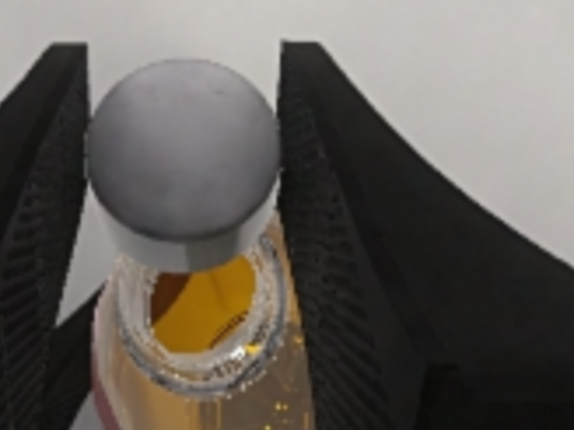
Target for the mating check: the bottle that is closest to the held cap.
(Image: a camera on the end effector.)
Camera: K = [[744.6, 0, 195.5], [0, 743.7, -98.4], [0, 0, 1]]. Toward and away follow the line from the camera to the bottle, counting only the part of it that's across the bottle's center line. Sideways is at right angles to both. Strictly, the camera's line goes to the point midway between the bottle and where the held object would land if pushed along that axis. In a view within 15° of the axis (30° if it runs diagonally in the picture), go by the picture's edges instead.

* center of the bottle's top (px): (188, 271)
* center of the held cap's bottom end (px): (184, 177)
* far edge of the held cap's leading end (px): (142, 106)
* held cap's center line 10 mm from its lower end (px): (183, 146)
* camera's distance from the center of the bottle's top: 13.3 cm
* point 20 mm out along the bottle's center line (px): (164, 235)
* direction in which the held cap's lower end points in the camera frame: [0.01, 0.73, 0.69]
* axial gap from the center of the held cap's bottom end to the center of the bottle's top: 7.6 mm
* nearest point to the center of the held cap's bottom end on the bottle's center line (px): (179, 259)
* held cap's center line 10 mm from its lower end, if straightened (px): (173, 154)
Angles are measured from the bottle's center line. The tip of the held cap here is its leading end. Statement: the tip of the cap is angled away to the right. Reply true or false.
false
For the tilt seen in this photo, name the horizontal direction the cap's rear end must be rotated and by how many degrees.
Left, 10.6°
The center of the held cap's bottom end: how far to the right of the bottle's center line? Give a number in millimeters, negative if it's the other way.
6.8
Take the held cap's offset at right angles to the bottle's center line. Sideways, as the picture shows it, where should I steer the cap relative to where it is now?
Further left
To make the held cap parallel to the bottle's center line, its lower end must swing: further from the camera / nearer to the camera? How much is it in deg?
further, 1.8°
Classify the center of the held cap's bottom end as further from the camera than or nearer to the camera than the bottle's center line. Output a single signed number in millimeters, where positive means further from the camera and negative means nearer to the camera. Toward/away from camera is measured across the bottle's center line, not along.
10.3
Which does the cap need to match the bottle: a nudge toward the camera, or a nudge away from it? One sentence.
It needs a nudge toward the camera.
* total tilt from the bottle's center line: 10.8°
